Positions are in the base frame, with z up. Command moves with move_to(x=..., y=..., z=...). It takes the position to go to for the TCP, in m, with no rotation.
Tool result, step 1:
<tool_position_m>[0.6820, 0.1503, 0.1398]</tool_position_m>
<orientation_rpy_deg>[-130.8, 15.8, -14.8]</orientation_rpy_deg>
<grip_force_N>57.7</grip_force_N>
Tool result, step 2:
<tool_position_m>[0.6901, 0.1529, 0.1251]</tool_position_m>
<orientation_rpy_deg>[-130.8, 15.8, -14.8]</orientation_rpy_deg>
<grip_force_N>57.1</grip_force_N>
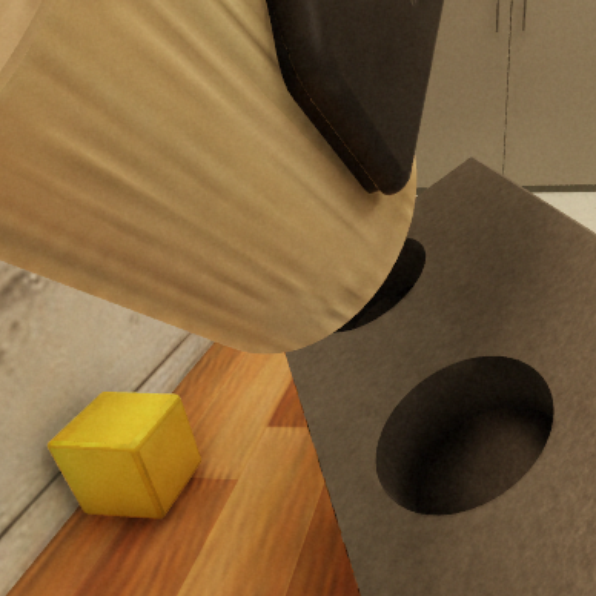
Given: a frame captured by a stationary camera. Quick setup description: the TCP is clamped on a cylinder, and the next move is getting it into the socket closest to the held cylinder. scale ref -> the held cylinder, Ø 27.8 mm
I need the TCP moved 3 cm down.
move_to(x=0.6901, y=0.1529, z=0.0951)

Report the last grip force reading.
57.1 N

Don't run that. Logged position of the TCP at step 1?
[0.6820, 0.1503, 0.1398]
